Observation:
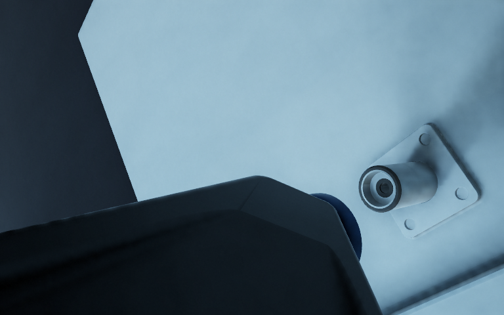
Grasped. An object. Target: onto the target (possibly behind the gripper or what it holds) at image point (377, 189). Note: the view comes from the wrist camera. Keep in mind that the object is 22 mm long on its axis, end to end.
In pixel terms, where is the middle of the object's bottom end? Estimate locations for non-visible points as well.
[324, 237]
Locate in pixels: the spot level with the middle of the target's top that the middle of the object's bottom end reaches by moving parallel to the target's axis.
[380, 222]
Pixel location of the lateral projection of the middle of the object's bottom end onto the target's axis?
[321, 199]
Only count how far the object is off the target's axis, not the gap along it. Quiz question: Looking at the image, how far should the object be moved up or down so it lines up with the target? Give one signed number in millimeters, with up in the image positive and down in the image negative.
+5.7 mm
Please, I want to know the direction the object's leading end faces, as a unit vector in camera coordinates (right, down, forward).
[0.71, -0.03, 0.70]
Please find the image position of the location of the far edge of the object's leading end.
[291, 243]
